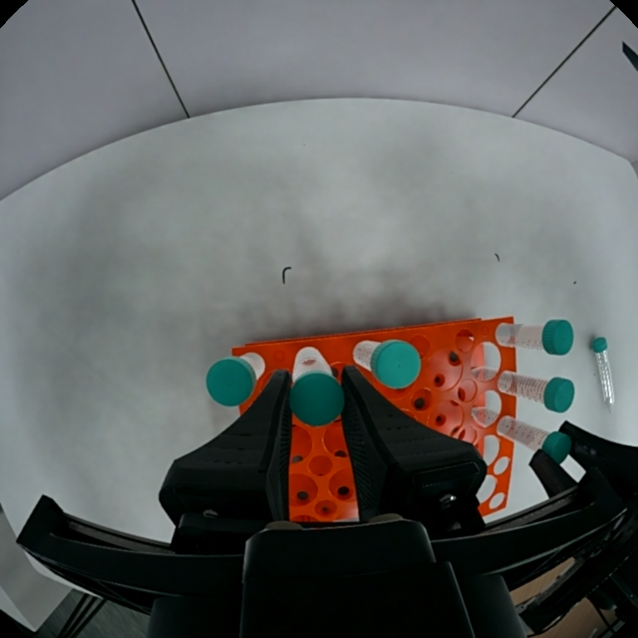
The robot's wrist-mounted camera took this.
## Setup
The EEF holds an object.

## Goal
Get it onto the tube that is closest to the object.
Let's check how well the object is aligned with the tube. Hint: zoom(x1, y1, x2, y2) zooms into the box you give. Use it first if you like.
zoom(250, 340, 390, 480)
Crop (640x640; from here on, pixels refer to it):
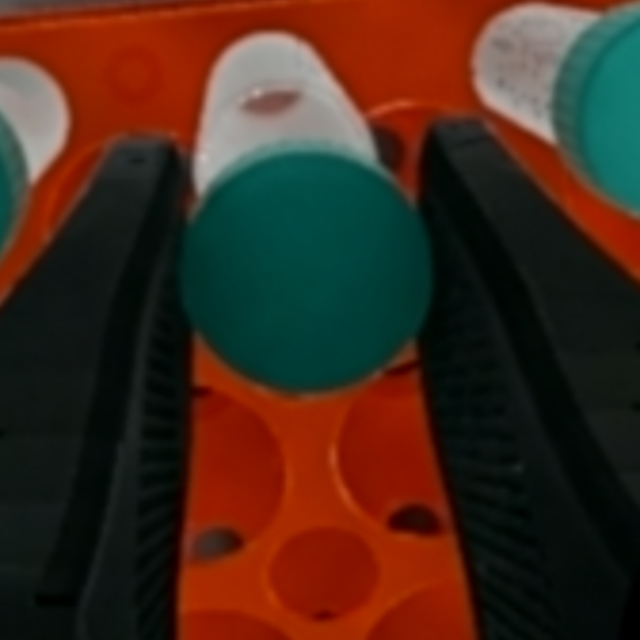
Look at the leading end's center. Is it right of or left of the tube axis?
right
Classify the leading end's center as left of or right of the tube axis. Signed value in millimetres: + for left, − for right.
-1
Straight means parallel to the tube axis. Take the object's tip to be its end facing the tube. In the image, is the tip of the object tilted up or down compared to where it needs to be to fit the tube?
down
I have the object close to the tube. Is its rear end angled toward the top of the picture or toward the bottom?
Top
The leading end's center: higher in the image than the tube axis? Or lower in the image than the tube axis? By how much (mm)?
lower, 7 mm
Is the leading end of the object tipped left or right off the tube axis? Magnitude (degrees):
right, 1°
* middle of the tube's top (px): (285, 167)
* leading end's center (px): (303, 256)
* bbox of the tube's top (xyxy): [194, 78, 376, 255]
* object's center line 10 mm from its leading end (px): (307, 275)
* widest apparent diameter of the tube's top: 183 px
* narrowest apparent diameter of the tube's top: 176 px
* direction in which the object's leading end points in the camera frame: [-0.04, 0.10, 0.99]
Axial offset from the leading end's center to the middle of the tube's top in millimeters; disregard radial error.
Can't tell exactly when looking along the axis: about 0 to 13 mm. A look from the side would help.
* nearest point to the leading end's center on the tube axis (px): (287, 176)
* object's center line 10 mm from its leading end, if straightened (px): (309, 283)
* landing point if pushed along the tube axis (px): (301, 245)
